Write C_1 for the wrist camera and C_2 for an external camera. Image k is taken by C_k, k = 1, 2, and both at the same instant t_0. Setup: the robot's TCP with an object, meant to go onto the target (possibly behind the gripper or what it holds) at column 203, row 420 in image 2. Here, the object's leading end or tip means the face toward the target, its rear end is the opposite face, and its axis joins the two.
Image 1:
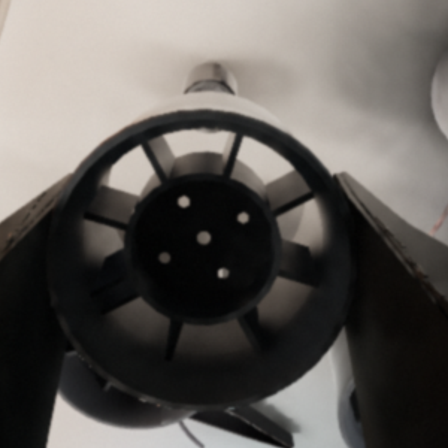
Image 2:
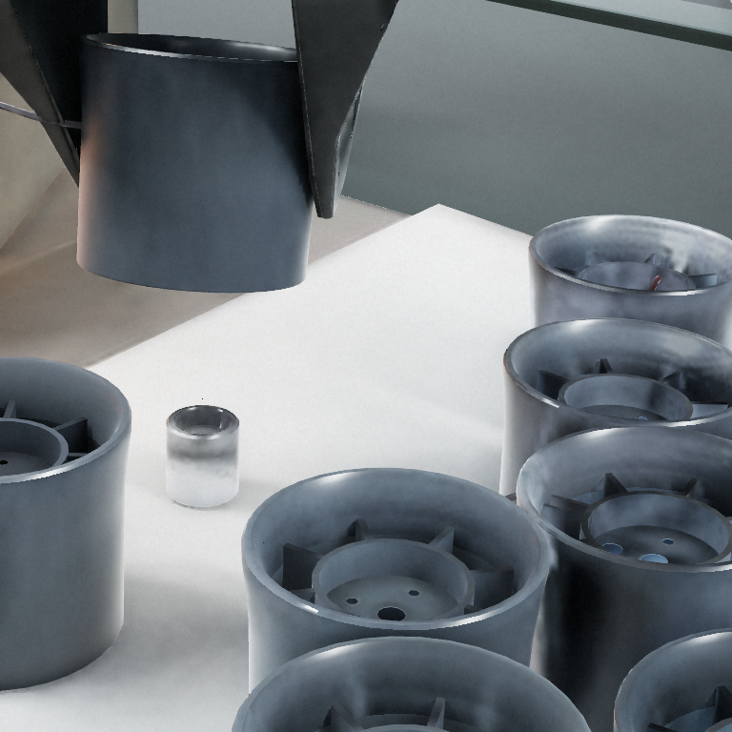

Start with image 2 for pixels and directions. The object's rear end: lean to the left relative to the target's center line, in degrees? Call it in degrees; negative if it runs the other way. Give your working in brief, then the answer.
Leading end at (192, 268)
50 mm back along its center line: (207, 47)
If it were straight, that would be at (192, 54)
The difference has a component of 14.8 px to the right
At about 4.58 px/mm, that's 14.8 / 4.58 = 3.2 mm
Its rear end leans asin(3.2 / 50) = 4° that way, so its leading end points to the left
Answer: -4
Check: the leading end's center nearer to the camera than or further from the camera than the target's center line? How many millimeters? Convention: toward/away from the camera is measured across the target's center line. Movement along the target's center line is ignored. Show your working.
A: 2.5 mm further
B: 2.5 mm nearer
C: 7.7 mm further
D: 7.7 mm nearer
Image 2: leading end at (192, 268), target at (203, 420)
Image 1: leading end at (207, 194), target at (209, 107)
Let g be the gap along the axis, d the offset away from image 2's camera, and s the offset to the right in image 2
s ≈ -2.8 mm
In image 2 it looks 34.7 mm out along the axis: 0.89 g + 0.46 d = 34.7
In image 1 it looks 21.9 mm out along the axis: 0.33 g - 0.88 d - 0.34 s = 21.9
Solving: g = 43.0 mm, d = -7.7 mm
Answer: D
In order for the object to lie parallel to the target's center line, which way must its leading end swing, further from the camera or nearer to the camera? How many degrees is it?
11 deg further
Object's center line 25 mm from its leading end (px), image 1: (204, 224)
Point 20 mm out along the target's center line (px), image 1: (208, 131)
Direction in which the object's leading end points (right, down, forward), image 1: [-0.01, -0.15, 0.99]
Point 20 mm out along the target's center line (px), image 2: (203, 345)
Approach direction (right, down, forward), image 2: [-0.04, 0.90, 0.43]
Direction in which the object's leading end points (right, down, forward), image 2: [-0.09, 0.97, 0.24]
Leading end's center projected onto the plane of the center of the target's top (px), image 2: (191, 434)
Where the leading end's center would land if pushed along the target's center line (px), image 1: (209, 131)
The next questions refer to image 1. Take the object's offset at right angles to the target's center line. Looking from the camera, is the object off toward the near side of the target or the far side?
Far side
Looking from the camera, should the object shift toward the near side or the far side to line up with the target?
Near side
